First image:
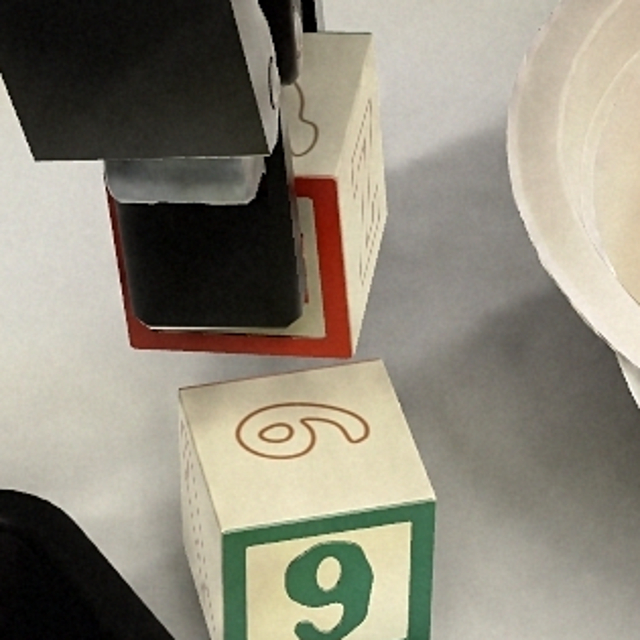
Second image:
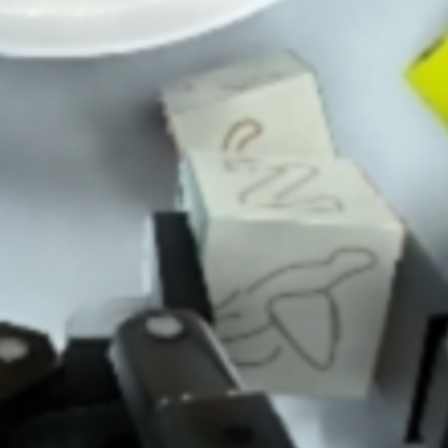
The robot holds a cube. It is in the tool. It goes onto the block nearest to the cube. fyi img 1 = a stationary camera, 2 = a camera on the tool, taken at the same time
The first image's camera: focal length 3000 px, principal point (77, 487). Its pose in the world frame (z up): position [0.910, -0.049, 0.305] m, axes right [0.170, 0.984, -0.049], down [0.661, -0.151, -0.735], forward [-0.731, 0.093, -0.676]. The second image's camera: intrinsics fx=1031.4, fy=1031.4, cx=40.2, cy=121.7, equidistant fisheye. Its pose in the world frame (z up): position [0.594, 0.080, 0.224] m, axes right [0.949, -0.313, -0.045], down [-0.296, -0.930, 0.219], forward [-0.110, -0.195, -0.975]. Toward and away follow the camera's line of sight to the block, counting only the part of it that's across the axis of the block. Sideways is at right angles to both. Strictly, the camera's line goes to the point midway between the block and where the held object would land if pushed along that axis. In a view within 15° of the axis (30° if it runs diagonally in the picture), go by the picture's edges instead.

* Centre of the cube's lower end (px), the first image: (261, 279)
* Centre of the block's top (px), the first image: (303, 441)
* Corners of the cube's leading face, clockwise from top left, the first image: (174, 204), (388, 211), (353, 360), (129, 350)
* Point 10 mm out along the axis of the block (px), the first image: (304, 386)
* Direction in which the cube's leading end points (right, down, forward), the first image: [0.13, 0.72, 0.68]
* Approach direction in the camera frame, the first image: [0.05, 0.74, 0.68]
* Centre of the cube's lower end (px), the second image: (258, 234)
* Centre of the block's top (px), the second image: (261, 163)
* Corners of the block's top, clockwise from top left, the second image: (164, 116), (316, 68), (352, 209), (207, 255)
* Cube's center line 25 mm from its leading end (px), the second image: (286, 299)
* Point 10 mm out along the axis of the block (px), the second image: (269, 177)
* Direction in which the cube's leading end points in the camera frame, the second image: [0.02, -0.30, 0.95]
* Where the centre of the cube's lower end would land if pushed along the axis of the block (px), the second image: (239, 193)
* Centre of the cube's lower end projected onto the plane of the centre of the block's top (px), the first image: (262, 419)

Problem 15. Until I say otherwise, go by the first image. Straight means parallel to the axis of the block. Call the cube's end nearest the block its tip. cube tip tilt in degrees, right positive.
5

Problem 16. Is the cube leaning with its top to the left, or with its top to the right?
Top to the left

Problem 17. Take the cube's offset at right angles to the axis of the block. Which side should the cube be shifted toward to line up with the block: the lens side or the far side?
the lens side

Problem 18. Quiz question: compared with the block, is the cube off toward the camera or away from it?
Away from it

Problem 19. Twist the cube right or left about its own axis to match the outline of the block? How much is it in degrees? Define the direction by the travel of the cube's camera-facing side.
Right, 22°

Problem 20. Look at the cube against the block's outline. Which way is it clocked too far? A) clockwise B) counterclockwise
A
